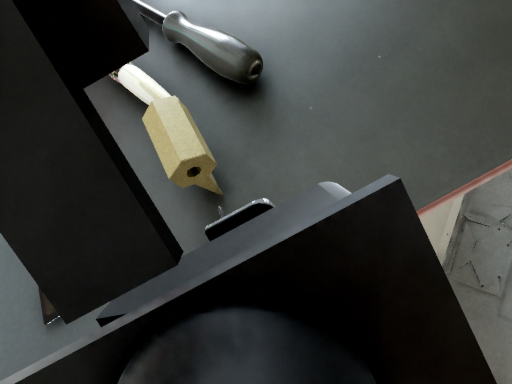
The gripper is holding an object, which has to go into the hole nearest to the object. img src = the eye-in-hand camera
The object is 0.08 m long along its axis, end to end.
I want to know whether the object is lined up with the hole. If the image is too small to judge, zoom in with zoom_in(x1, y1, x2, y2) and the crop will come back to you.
zoom_in(150, 130, 250, 230)
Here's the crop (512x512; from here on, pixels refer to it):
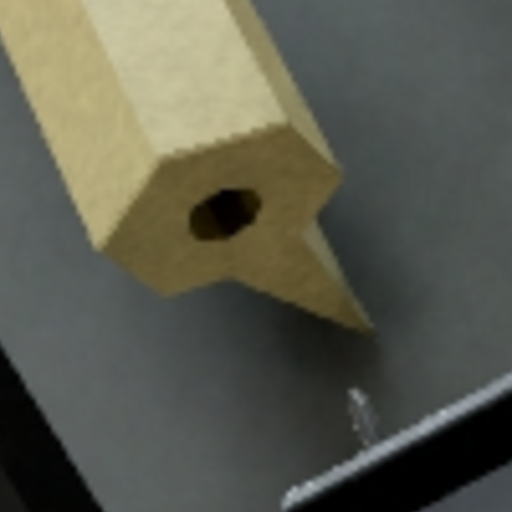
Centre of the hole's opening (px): (224, 214)
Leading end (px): (352, 389)
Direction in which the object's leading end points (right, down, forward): [-0.40, -0.74, 0.54]
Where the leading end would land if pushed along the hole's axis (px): (275, 237)
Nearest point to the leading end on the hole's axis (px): (301, 371)

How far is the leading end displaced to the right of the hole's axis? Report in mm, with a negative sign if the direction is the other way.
3.6

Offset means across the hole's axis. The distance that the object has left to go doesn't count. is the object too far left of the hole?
no

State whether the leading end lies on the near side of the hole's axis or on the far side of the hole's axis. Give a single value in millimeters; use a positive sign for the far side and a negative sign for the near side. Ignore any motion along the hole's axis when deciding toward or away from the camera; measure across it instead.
7.9

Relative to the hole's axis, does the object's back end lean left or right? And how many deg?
2° left
